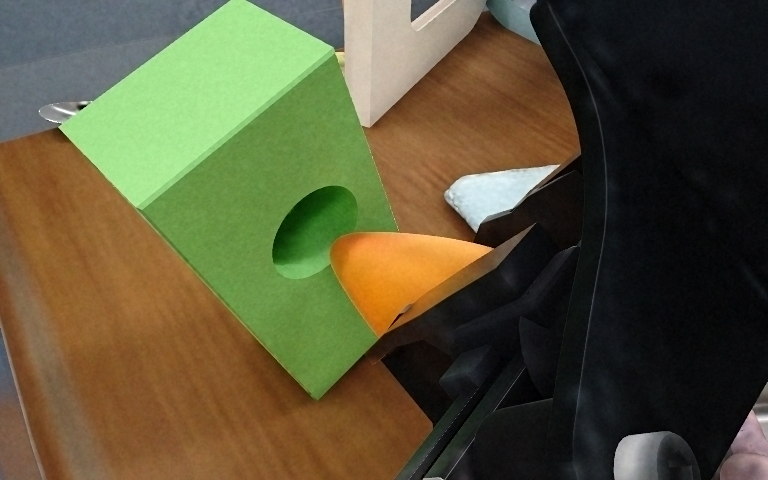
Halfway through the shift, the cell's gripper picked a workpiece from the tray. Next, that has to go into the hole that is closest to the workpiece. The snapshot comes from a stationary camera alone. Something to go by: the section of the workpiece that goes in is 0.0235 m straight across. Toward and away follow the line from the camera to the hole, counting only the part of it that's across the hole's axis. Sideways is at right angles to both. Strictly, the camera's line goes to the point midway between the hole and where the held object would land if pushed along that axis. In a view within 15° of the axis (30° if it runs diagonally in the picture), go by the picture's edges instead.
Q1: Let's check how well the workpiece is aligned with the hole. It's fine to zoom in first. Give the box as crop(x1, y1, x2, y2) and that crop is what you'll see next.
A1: crop(200, 120, 440, 360)
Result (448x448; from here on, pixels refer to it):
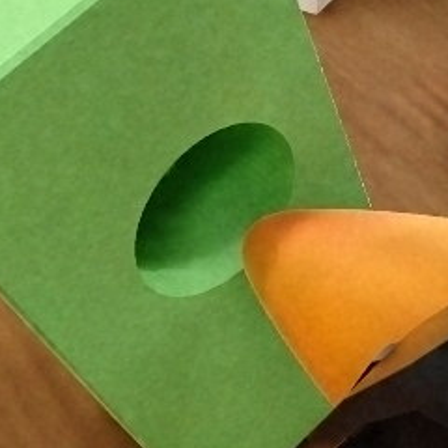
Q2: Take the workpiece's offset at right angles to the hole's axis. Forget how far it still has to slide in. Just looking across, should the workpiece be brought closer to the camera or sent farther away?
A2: closer
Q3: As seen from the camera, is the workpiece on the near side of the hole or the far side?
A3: far
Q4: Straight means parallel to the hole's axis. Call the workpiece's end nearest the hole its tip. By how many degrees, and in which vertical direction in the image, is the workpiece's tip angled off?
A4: 7.7° down
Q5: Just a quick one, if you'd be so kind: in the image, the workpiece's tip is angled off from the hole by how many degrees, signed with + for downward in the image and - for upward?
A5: +7.7°
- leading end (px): (251, 235)
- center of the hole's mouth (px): (218, 212)
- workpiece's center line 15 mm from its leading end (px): (343, 287)
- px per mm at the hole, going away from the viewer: 4.9
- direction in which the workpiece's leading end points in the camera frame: [-0.76, -0.40, 0.51]
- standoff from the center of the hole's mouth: 4.0 mm
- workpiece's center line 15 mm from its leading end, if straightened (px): (333, 301)
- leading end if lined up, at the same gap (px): (239, 228)
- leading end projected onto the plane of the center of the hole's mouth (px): (231, 219)
